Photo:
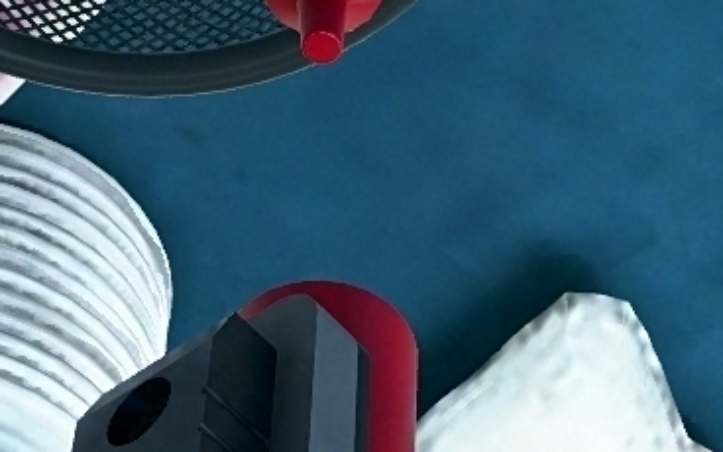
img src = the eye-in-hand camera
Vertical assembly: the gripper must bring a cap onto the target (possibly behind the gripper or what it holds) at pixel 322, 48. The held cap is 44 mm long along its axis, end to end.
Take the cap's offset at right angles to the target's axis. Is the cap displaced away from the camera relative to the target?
Yes

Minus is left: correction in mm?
-1.0 mm

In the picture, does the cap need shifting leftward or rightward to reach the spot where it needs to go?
It needs shifting leftward.

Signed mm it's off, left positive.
-1.0 mm
